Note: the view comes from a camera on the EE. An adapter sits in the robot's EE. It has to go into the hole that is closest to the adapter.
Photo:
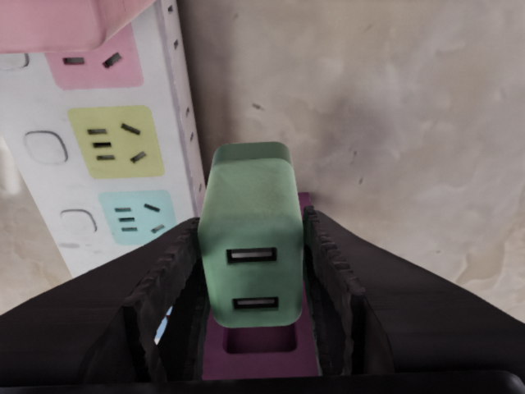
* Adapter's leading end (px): (257, 276)
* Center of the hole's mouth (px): (259, 300)
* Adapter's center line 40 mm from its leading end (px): (250, 177)
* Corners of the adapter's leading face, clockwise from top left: (229, 237), (286, 235), (296, 328), (220, 331)
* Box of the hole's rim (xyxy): [221, 258, 298, 354]
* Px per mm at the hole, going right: 2.4
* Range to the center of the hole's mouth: 16.1 cm
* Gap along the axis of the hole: 26.3 mm
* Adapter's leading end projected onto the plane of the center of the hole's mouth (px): (261, 322)

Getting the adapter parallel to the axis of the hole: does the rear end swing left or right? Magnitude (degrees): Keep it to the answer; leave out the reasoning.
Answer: 0°

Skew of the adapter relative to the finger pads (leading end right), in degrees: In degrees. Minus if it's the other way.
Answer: 0

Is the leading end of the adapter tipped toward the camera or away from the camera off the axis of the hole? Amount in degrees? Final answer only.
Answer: Toward, 4°

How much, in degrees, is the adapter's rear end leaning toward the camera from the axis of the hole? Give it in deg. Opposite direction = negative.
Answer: -4

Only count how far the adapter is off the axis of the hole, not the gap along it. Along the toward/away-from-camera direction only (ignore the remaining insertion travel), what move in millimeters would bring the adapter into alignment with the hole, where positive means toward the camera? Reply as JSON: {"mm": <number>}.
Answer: {"mm": -10.3}

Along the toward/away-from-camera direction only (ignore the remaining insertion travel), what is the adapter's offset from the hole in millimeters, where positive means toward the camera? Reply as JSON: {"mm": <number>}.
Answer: {"mm": 10.3}
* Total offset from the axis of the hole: 10.3 mm
